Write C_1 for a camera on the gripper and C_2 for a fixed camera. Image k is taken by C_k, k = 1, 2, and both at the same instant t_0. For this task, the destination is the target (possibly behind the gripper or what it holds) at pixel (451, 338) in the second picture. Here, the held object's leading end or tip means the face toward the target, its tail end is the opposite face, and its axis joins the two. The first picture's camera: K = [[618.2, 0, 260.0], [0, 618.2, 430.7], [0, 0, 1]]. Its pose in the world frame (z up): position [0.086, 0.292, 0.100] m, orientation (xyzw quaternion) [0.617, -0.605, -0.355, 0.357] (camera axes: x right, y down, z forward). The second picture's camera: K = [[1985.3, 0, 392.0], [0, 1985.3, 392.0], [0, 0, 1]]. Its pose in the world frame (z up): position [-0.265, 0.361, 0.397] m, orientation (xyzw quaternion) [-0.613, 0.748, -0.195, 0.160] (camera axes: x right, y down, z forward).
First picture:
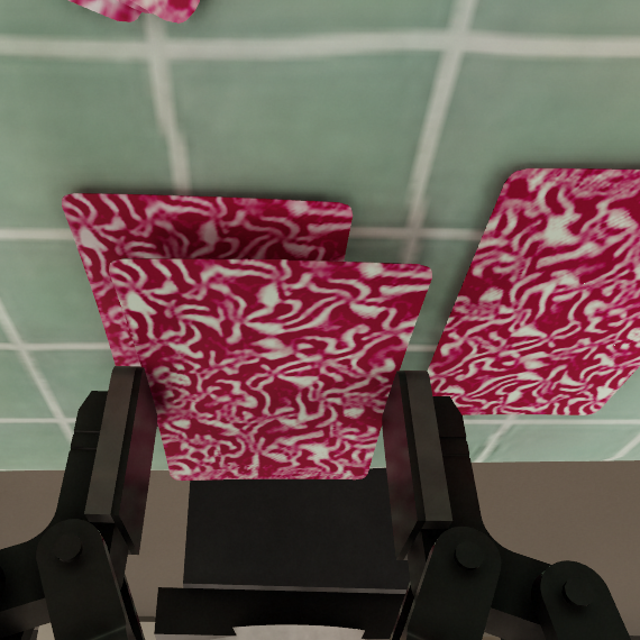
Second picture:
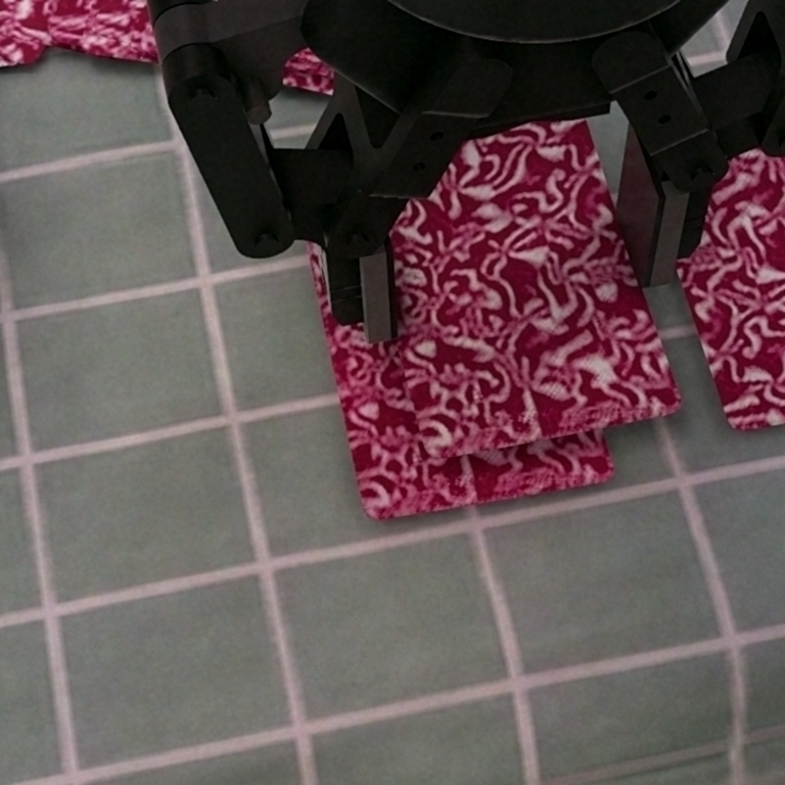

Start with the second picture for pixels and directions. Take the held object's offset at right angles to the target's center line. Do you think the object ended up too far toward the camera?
No
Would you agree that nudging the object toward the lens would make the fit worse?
No
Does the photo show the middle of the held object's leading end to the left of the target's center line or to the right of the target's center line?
Right
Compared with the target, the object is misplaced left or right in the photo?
Right
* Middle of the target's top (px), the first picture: (217, 335)
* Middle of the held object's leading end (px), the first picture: (269, 389)
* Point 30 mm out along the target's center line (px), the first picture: (212, 439)
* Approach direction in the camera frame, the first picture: [0.01, -0.87, 0.49]
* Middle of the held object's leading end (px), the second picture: (507, 276)
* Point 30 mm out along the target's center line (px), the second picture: (455, 268)
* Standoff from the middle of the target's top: 0.0180 m
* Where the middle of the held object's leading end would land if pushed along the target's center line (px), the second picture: (503, 318)
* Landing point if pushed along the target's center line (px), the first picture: (269, 328)
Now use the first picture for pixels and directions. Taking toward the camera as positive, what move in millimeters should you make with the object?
-3.3 mm
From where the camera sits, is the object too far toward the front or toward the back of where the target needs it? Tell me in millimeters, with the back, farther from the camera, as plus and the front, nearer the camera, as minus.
-3.3 mm
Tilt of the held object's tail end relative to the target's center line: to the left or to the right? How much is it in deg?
0.5 deg left
